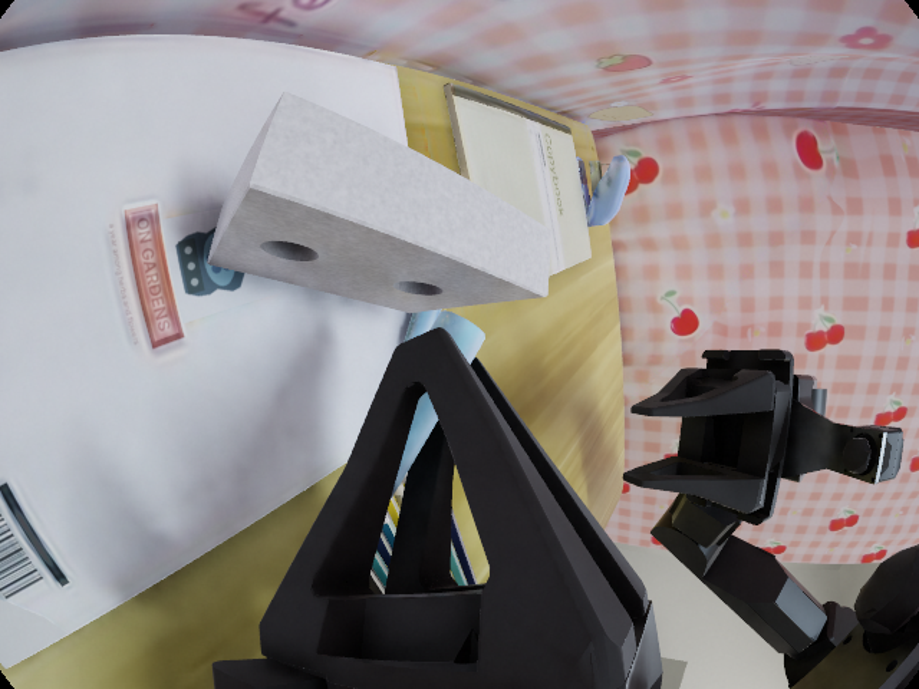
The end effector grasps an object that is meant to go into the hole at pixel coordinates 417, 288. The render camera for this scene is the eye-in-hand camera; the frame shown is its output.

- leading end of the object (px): (463, 323)
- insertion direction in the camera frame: [0.11, -0.99, 0.11]
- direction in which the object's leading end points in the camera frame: [0.50, -0.85, 0.16]
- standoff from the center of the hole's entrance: 10 mm
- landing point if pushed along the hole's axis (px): (467, 286)
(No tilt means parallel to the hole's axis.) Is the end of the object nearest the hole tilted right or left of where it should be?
right
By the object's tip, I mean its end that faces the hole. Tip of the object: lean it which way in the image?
Left
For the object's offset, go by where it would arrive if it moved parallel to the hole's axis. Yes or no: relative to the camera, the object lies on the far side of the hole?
No
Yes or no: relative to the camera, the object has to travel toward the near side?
No
